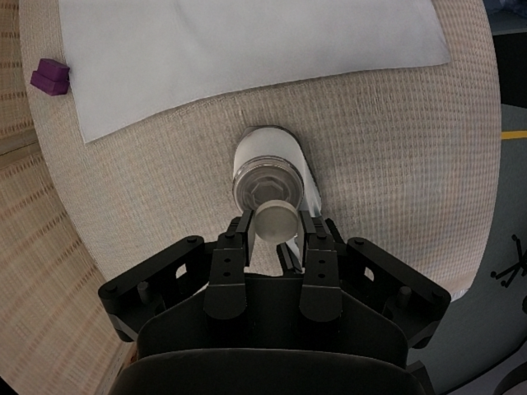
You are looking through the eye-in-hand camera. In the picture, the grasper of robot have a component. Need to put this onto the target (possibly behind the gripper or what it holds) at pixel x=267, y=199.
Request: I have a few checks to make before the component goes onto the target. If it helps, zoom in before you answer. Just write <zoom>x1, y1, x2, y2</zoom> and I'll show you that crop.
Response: <zoom>220, 160, 320, 260</zoom>
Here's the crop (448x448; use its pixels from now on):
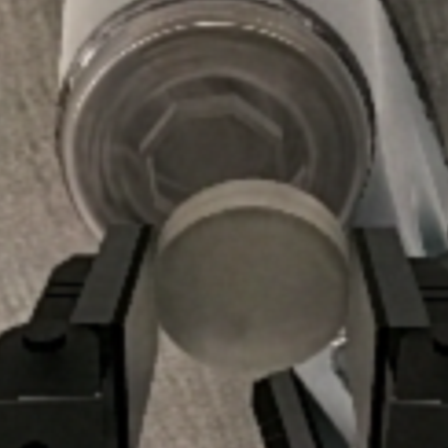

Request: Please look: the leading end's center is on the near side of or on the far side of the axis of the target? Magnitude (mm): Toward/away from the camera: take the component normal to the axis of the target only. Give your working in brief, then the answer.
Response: Leading end at [252, 266], target at [213, 176]
Gap along the axis ≈ 11.6 mm
Pushed straight on, it lands at [251, 232]
Its miss has a component of 55.5 px to the far side
Scale that way ≈ 5.58 px/mm
Offset = 55.5 / 5.58 = 9.9 mm
Answer: far side, 9.9 mm

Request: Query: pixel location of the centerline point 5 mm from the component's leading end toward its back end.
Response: [252, 283]

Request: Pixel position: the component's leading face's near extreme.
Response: [253, 179]

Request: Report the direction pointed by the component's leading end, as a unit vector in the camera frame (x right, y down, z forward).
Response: [0.05, -0.45, 0.89]
